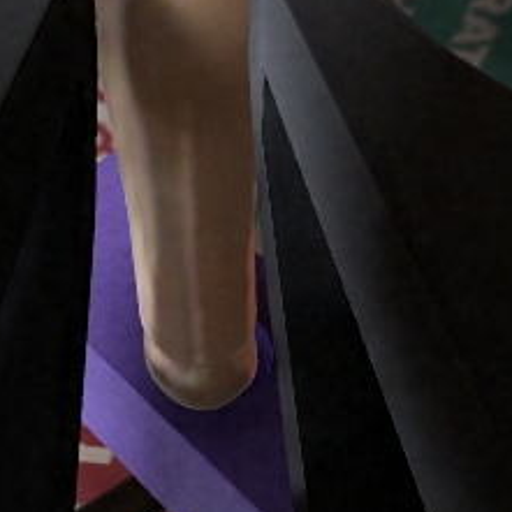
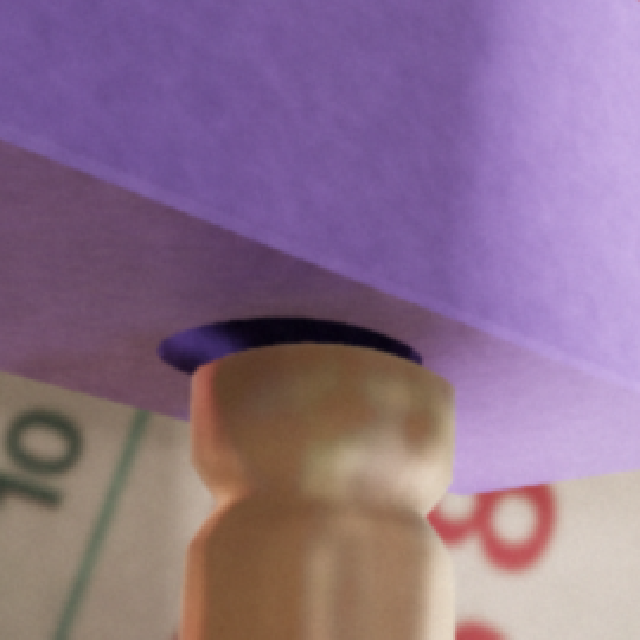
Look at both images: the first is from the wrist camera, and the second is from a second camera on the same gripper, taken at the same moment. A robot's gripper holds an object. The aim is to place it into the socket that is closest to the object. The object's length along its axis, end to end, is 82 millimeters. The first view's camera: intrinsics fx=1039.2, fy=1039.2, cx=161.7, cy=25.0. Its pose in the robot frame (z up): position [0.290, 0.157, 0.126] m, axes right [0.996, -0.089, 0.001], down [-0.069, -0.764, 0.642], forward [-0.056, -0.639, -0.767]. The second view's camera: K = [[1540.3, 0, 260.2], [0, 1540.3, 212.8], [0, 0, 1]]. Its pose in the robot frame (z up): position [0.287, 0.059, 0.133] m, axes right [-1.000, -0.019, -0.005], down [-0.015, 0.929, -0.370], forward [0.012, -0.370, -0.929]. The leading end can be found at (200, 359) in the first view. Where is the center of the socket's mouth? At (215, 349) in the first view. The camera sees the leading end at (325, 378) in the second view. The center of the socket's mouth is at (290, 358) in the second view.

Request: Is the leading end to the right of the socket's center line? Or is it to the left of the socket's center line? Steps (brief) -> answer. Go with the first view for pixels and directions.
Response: Leading end at (200, 359), socket at (215, 349)
Gap along the axis ≈ 1.9 mm
Pushed straight in, it lands at (201, 367)
Its miss has a component of 15.5 px to the left
Scale that way ≈ 7.45 px/mm
Offset = 15.5 / 7.45 = 2.1 mm
So: Left

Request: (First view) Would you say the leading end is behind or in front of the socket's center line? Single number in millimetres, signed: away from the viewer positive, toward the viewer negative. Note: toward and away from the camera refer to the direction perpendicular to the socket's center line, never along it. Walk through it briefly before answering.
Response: The first view: leading end at (200, 359), socket at (215, 349)
The second view: leading end at (325, 378), socket at (290, 358)
Let g be the gap along the axis, d the offset away from the first view's camera, and s the offset to the right in the first view
s ≈ -2.1 mm
In the first view it looks -1.2 mm out along the axis: 0.54 g + 0.84 d + 0.01 s = -1.2
In the second view it looks 1.1 mm out along the axis: 0.96 g + 0.28 d + 0.01 s = 1.1
Solving: g = 1.9 mm, d = -2.7 mm
So: -2.7

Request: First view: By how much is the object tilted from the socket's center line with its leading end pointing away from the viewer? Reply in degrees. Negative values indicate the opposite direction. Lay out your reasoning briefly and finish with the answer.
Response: If it were straight, the object would be seen about 32° from end-on
It's seen about 32° from end-on
Its tail end leans 32 - 32 = 0°
So: 0

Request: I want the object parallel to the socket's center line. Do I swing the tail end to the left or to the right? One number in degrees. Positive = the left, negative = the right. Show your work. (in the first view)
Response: Leading end at (200, 359)
50 mm back along its center line: (180, 84)
If it were straight, that would be at (170, 83)
The difference has a component of 10.4 px to the right
At about 9.88 px/mm, that's 10.4 / 9.88 = 1.1 mm
Its tail end leans asin(1.1 / 50) = 1° that way, so its leading end points to the left
So: 1
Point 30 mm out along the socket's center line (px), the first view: (201, 203)
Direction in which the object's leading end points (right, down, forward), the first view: [0.07, 0.76, 0.64]
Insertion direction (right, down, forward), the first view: [0.09, 0.76, 0.64]
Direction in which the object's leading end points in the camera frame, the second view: [0.04, -0.93, 0.37]
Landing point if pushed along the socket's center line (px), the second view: (325, 345)

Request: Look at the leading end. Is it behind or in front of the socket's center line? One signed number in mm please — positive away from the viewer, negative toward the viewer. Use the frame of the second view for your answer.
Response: -2.7

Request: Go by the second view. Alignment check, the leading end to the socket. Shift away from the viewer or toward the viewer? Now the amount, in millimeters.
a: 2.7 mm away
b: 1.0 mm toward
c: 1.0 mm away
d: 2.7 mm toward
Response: a
